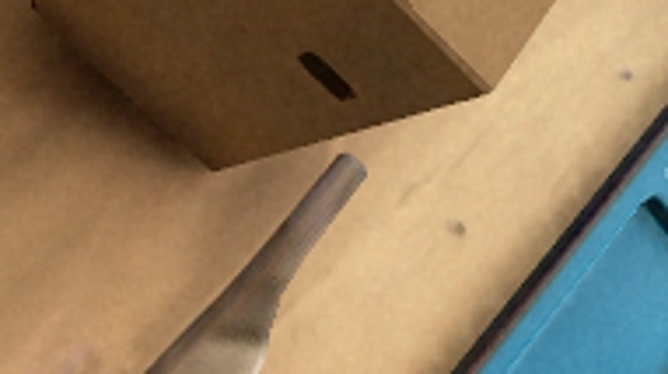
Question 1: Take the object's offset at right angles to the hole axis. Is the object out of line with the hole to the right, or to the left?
right
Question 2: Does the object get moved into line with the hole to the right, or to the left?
left
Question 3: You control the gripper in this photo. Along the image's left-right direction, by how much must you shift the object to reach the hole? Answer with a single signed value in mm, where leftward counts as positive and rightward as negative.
+7.1 mm
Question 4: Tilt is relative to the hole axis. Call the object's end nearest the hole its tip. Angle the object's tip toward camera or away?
away
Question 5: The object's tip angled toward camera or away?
toward
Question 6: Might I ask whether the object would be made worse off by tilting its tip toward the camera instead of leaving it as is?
Yes
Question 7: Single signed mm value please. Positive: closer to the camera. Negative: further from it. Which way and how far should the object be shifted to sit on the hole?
3.0
